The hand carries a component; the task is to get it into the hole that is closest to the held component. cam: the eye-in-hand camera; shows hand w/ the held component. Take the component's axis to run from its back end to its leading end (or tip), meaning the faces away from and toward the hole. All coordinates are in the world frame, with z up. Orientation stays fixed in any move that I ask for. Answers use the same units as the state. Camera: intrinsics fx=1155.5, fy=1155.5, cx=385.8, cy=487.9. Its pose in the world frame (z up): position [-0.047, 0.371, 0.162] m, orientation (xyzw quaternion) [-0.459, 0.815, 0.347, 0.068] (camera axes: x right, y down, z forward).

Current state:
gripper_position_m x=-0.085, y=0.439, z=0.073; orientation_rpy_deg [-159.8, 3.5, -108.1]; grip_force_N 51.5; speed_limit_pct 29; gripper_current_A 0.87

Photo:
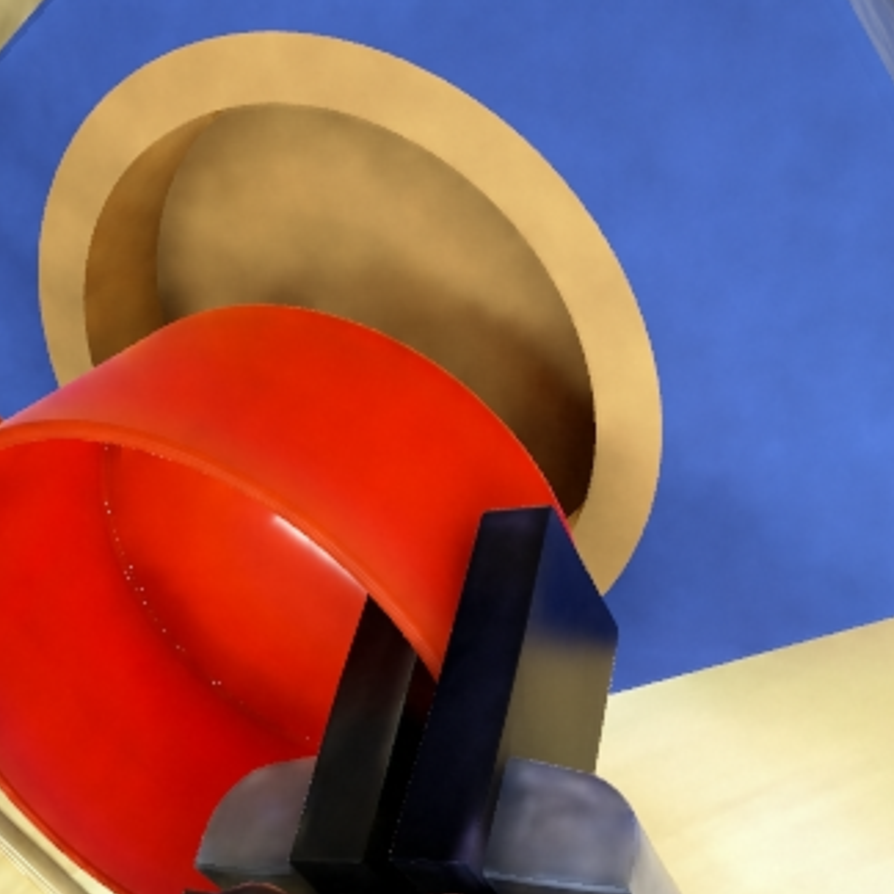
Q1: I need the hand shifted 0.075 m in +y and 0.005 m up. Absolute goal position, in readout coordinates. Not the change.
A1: x=-0.085, y=0.514, z=0.078

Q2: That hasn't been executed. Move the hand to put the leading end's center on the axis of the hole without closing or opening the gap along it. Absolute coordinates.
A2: x=-0.068, y=0.432, z=0.073
